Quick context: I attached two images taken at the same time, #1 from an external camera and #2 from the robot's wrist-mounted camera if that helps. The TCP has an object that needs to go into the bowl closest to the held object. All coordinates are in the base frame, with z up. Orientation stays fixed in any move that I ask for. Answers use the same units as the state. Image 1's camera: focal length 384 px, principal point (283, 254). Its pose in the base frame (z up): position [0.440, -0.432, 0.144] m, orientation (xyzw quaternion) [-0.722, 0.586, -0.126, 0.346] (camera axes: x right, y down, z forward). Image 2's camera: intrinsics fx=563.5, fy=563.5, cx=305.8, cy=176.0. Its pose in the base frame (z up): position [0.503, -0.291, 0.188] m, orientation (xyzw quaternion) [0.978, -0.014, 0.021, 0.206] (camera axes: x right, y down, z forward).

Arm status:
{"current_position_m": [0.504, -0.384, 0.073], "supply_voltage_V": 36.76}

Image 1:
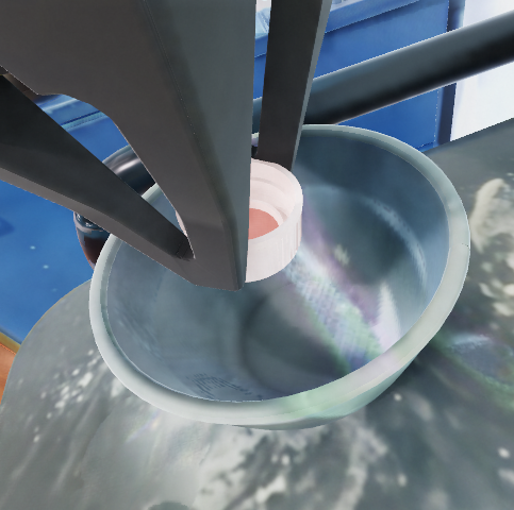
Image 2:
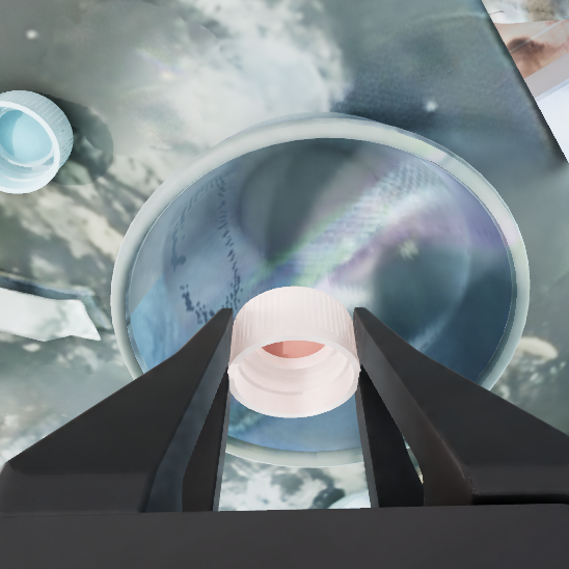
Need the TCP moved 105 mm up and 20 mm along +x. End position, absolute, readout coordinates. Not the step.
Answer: [0.524, -0.384, 0.178]
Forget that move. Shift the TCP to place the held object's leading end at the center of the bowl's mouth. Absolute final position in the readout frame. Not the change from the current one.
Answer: [0.512, -0.386, 0.070]
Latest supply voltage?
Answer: 36.76 V
